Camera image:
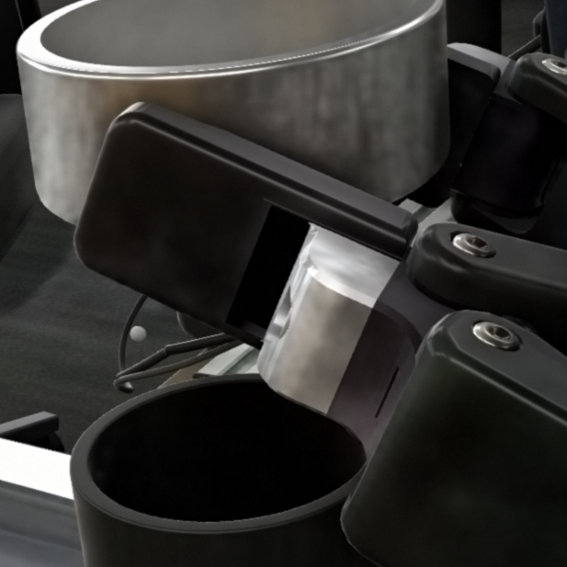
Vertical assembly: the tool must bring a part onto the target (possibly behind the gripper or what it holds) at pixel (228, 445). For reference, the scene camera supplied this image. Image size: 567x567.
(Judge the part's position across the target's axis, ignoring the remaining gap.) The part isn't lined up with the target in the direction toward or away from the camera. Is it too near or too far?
Too near

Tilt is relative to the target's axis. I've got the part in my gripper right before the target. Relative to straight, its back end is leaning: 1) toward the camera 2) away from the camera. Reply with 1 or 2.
2

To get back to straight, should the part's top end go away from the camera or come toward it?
Toward

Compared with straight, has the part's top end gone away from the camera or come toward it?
Away

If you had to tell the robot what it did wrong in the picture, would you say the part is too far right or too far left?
I'd say it's too far right.

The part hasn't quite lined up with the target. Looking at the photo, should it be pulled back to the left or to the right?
It should be pulled back to the left.

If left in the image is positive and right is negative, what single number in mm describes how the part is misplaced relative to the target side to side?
-5.8 mm
